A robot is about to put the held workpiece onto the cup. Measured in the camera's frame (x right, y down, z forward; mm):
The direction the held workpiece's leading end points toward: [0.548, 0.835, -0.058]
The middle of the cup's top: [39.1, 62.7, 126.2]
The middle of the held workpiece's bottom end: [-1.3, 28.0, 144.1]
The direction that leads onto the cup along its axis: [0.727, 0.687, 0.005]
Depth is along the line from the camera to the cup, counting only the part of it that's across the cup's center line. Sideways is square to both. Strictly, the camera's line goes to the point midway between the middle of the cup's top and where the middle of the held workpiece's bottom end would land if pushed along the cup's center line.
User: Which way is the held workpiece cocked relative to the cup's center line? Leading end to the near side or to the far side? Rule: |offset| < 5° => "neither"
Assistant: neither

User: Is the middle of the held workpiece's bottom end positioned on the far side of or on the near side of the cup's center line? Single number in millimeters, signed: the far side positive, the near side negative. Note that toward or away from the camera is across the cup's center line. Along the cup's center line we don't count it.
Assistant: +18.4

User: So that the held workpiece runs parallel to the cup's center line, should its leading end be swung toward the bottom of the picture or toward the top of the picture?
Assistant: Up
